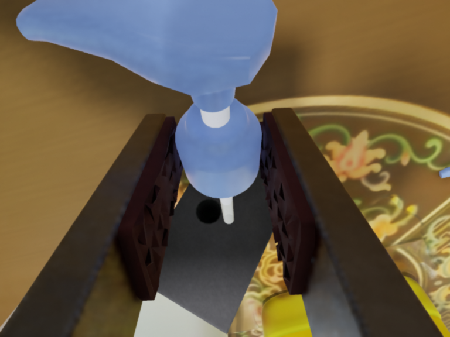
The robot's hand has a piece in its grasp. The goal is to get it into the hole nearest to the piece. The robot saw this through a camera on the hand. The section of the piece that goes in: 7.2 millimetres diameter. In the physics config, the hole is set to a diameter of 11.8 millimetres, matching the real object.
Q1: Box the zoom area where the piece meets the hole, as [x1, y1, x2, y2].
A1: [170, 140, 300, 270]
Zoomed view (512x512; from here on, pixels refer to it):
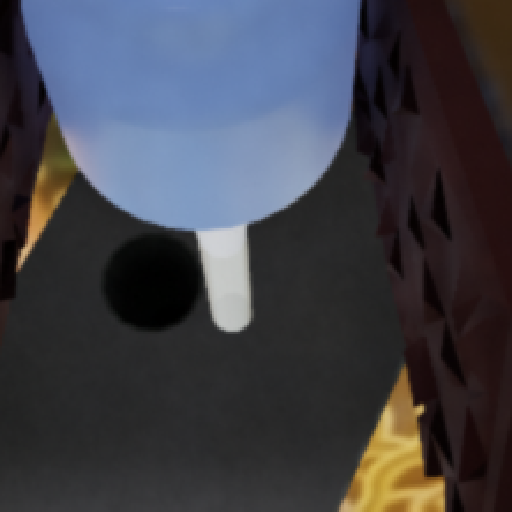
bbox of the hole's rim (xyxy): [104, 236, 199, 328]
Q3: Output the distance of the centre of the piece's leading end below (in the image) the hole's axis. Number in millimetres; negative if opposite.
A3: 4.8
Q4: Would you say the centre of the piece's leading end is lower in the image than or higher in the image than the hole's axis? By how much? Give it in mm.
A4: 4.8 mm lower
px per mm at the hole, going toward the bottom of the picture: 7.9
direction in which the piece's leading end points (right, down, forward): [0.05, 0.43, 0.90]
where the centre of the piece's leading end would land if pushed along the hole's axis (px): (233, 319)
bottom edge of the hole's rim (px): (151, 329)
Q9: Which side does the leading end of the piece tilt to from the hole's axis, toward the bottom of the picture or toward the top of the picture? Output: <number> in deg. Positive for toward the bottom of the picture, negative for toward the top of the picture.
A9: 2
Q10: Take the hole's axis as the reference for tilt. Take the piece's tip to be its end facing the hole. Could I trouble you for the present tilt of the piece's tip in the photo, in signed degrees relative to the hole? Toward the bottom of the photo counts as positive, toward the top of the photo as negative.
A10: +2°
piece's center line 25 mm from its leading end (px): (223, 243)
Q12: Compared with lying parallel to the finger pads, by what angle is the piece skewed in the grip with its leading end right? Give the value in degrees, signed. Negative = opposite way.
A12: 1
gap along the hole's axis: 3.7 mm
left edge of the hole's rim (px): (104, 281)
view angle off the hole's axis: 16°
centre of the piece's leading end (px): (232, 312)
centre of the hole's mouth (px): (152, 281)
